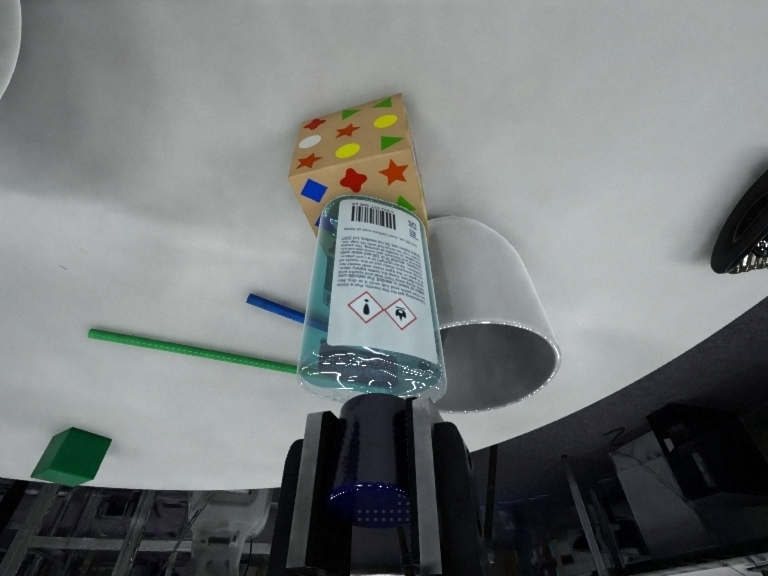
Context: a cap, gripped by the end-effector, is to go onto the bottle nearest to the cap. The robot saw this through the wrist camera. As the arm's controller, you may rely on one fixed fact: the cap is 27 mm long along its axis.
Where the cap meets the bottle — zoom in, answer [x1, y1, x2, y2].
[300, 340, 520, 560]
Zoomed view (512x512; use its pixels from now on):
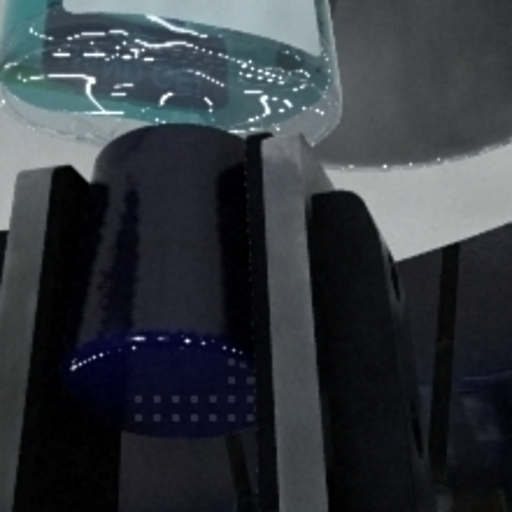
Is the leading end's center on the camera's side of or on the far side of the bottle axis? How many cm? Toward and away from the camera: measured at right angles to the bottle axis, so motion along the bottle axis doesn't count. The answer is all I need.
camera's side, 0.04 cm
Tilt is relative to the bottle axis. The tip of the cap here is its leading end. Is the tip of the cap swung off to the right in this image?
Yes.
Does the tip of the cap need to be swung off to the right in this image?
No.
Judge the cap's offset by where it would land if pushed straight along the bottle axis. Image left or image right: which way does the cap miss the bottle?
Image right
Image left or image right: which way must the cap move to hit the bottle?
Image left
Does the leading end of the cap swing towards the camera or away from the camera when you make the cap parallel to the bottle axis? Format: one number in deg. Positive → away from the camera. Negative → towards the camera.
-10
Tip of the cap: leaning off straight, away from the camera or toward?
Away
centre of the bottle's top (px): (172, 136)
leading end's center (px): (183, 178)
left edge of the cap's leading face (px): (92, 174)
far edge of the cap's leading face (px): (182, 228)
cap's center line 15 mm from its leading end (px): (176, 290)
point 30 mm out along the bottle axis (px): (172, 385)
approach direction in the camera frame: [-0.02, -0.73, 0.68]
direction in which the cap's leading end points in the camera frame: [0.05, -0.61, 0.79]
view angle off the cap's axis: 56°
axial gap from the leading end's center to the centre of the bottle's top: 0.60 cm
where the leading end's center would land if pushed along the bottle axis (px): (183, 135)
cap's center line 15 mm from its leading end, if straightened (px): (185, 299)
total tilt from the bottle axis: 10°
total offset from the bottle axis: 0.16 cm
